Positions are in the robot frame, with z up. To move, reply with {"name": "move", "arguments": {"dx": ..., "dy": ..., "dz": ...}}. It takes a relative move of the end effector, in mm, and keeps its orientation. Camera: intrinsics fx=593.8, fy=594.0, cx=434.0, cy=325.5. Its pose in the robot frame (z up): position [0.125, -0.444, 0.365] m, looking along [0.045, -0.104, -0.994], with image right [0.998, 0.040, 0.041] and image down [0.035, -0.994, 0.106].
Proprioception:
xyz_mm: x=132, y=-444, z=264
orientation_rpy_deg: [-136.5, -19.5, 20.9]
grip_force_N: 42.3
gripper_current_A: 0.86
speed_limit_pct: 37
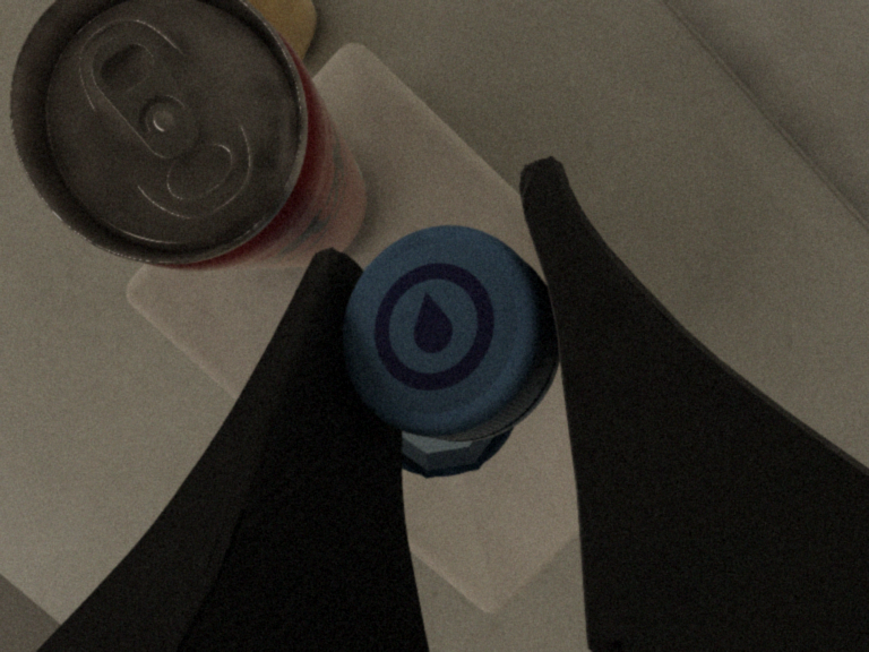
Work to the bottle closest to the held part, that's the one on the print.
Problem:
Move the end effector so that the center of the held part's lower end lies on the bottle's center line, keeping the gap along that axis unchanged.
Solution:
{"name": "move", "arguments": {"dx": -2, "dy": -15, "dz": 0}}
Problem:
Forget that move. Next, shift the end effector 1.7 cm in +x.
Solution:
{"name": "move", "arguments": {"dx": 17, "dy": 0, "dz": 0}}
